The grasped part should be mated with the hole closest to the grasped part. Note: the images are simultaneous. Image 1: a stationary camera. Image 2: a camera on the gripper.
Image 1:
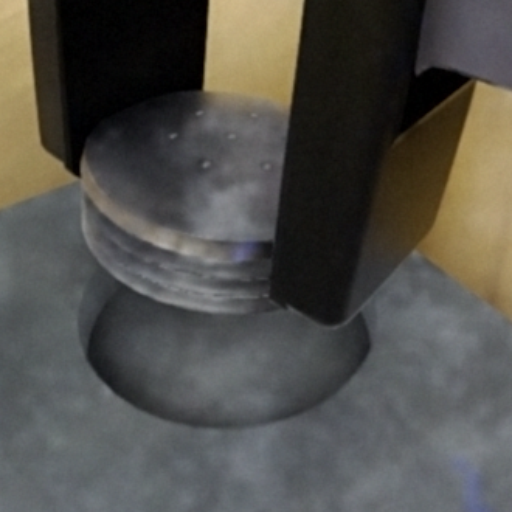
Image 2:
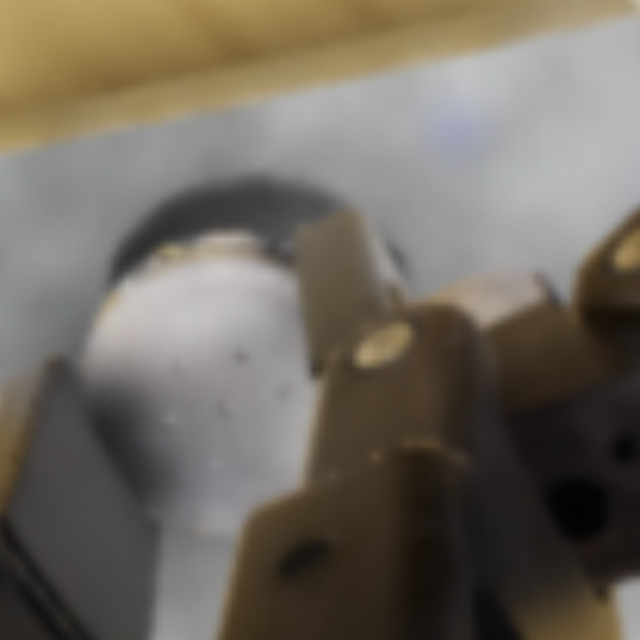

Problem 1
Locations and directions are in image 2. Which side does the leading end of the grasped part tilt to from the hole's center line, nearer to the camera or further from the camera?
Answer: further

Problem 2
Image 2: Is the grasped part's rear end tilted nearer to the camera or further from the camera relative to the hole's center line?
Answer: nearer

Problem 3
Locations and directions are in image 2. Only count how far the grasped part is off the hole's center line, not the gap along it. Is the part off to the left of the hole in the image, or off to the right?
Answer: It's off to the left.

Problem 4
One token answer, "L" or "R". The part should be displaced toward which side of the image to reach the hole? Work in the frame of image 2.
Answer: R

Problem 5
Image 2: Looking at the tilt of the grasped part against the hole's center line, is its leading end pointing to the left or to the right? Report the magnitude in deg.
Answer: 0°

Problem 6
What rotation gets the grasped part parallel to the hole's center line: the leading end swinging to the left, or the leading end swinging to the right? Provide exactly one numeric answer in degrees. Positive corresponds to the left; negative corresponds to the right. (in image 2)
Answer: 0
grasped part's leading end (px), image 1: (219, 218)
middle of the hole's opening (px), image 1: (226, 304)
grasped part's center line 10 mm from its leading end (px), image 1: (230, 141)
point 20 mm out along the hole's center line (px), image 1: (221, 166)
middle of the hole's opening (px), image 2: (257, 326)
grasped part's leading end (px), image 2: (233, 372)
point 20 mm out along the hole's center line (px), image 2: (247, 412)
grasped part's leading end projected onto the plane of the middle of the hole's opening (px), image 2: (240, 324)
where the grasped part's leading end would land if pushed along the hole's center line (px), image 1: (223, 293)

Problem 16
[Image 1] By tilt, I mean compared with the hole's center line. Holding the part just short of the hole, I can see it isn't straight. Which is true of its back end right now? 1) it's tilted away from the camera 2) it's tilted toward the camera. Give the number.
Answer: 1

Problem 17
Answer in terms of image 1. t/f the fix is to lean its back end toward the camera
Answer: true

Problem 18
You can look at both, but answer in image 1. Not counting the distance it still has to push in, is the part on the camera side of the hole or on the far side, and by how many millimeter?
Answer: On the far side, 1.9 mm.
